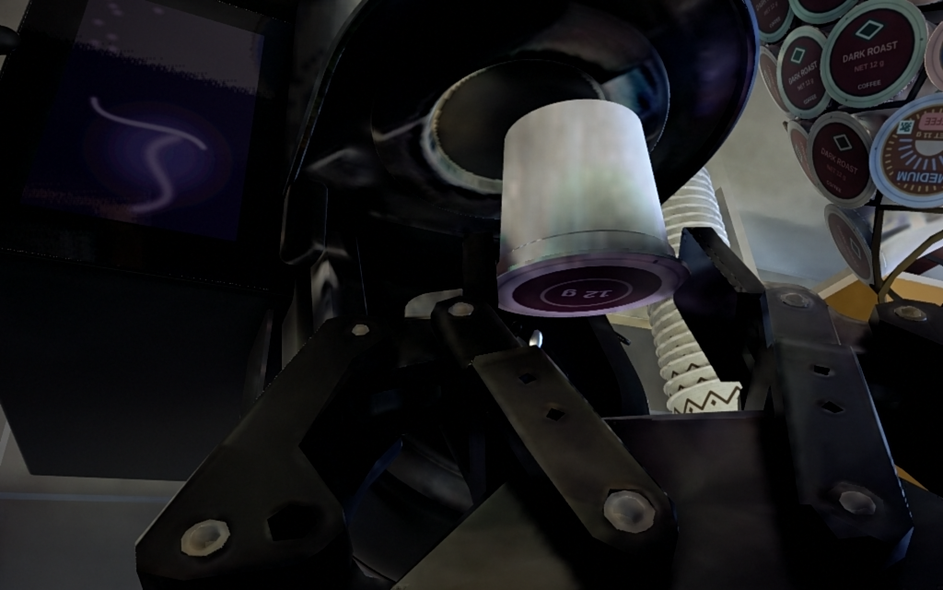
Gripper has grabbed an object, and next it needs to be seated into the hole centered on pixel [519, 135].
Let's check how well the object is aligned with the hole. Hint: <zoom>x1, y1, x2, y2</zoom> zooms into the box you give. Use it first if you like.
<zoom>340, 0, 810, 470</zoom>
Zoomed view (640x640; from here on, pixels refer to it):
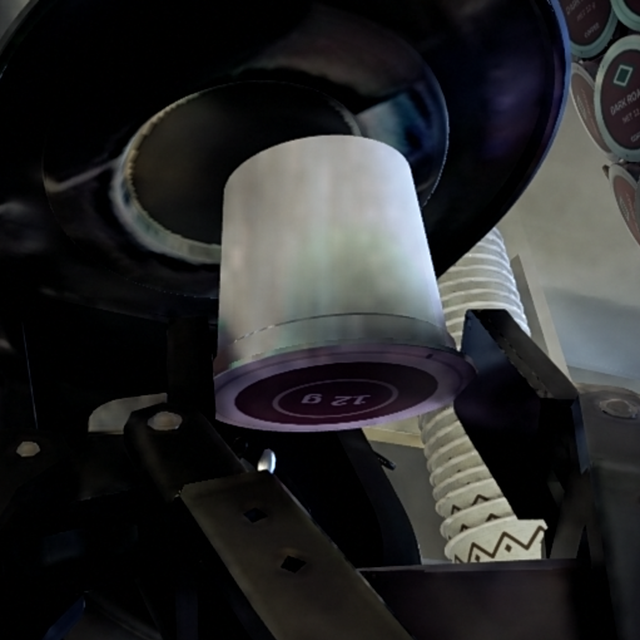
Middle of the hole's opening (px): x=244, y=185
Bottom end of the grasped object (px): x=315, y=185
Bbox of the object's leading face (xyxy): [223, 131, 410, 230]
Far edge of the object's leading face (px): x=320, y=229
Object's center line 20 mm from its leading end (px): x=324, y=276
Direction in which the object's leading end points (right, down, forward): [-0.04, -0.95, 0.30]
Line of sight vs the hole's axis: 48°
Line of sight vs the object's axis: 60°
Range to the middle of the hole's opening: 19.6 cm
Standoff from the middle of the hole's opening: 8.3 mm
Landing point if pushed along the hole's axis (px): x=310, y=155
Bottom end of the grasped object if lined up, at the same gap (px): x=248, y=215
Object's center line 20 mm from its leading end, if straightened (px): x=329, y=265
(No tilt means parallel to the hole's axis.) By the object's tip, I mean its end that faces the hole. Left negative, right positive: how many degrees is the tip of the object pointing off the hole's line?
4°
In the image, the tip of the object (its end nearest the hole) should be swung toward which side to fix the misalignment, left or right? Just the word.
left
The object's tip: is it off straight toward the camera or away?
Toward, by 11°.
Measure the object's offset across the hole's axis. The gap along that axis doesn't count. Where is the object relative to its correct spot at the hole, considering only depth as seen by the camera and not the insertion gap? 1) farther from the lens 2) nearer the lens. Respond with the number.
2
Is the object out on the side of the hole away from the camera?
No
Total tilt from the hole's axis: 12°
